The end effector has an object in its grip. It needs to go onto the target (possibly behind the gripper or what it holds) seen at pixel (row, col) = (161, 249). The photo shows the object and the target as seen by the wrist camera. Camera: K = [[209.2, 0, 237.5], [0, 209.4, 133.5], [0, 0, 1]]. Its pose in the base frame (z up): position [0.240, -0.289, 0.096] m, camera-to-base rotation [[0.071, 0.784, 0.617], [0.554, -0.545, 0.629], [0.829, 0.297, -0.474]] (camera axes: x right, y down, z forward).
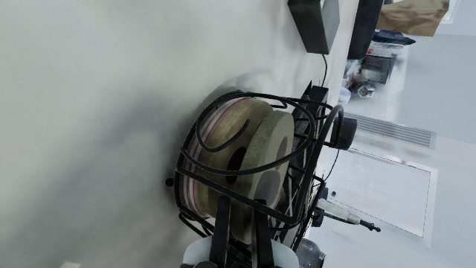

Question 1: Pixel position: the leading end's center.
(262, 173)
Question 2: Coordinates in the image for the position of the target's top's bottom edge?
(224, 221)
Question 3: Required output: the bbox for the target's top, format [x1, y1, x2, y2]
[208, 100, 276, 220]
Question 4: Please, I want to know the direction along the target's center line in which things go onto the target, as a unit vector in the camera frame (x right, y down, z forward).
[-0.83, -0.30, 0.47]
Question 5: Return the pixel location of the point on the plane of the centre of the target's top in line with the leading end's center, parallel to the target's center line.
(247, 166)
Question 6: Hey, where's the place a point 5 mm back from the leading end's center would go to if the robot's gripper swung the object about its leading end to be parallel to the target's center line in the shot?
(267, 175)
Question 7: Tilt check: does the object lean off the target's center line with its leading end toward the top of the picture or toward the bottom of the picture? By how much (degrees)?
down, 4 degrees
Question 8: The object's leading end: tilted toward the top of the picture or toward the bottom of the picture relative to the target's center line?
down
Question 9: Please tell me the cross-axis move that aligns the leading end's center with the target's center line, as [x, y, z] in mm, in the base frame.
[-2.6, 3.3, 0.0]
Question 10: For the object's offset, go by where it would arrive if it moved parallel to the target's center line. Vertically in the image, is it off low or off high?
Low
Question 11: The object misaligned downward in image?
Yes
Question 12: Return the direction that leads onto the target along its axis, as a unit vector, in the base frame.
[0.00, 0.00, -1.00]
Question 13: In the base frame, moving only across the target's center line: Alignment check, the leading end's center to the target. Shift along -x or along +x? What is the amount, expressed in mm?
-x, 2.6 mm
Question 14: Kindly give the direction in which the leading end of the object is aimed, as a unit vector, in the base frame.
[-0.01, -0.09, -1.00]
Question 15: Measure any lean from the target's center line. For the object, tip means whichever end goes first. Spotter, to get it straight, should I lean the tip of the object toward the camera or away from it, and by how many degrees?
Away from the camera, 3°
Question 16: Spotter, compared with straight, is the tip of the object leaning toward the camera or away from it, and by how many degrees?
Toward the camera, 3°
